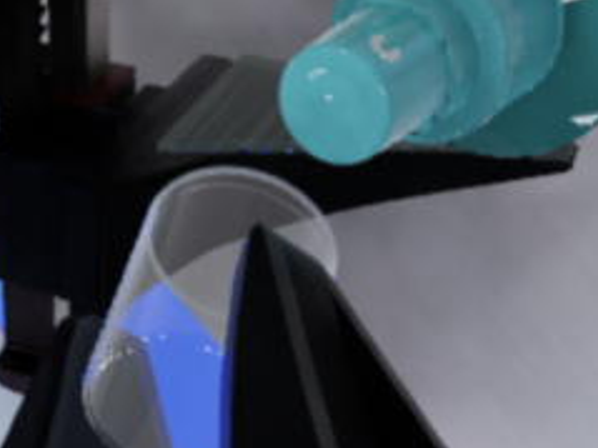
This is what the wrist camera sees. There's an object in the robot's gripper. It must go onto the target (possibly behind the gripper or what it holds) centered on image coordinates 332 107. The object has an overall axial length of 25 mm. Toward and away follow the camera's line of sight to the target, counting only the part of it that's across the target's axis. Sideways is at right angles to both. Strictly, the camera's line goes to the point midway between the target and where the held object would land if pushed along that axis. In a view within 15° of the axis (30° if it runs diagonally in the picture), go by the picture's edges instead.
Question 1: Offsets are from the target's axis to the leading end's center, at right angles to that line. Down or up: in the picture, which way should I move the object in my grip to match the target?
up

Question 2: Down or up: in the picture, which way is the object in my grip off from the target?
down

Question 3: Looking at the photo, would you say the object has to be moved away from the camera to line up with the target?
No

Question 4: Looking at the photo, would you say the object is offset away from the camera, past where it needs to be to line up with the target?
Yes

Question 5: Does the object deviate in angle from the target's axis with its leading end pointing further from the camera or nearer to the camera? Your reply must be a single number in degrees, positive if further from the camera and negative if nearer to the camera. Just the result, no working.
7

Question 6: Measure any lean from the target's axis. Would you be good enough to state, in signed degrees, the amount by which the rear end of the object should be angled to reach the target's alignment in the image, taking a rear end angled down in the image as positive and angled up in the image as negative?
-21°
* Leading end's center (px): (240, 247)
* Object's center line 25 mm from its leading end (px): (183, 415)
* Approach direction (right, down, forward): [0.47, -0.41, 0.79]
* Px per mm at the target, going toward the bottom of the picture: 8.8
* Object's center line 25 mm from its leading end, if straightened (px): (96, 358)
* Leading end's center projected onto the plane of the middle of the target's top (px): (332, 176)
